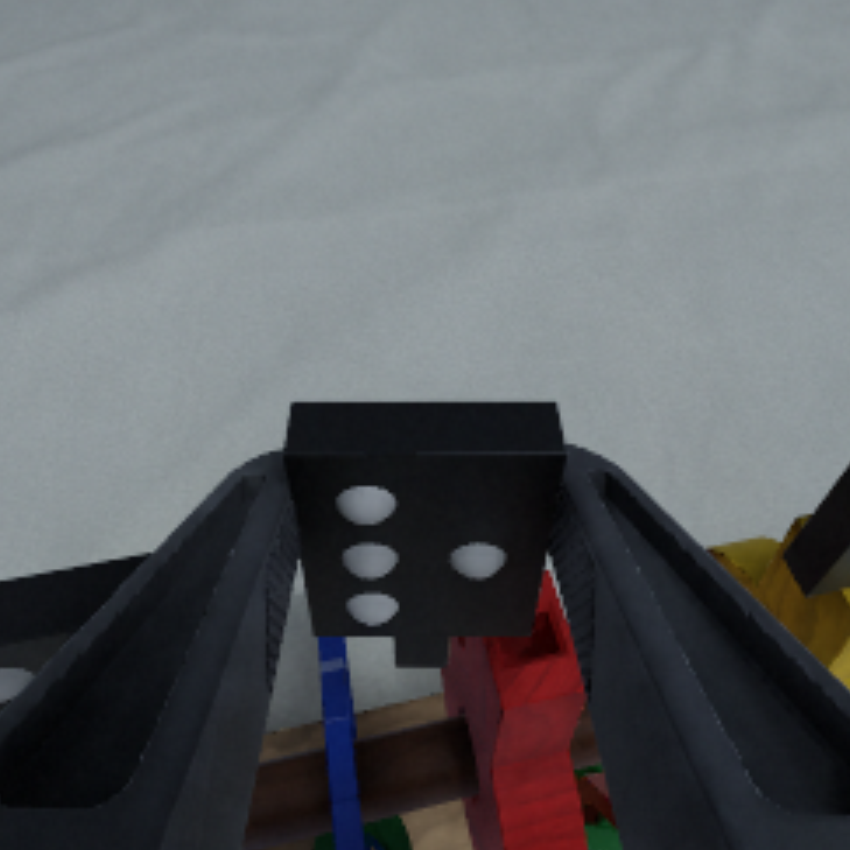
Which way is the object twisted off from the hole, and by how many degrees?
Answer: Clockwise, 11°
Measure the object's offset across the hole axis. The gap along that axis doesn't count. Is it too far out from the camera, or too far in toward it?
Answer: Too far in toward the camera, 8.1 mm.
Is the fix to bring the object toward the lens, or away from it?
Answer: Away from the lens, 8.1 mm.
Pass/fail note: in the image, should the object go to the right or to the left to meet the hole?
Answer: To the right
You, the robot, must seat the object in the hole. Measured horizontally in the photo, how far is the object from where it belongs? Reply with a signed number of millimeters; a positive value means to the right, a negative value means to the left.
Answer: -15.6 mm
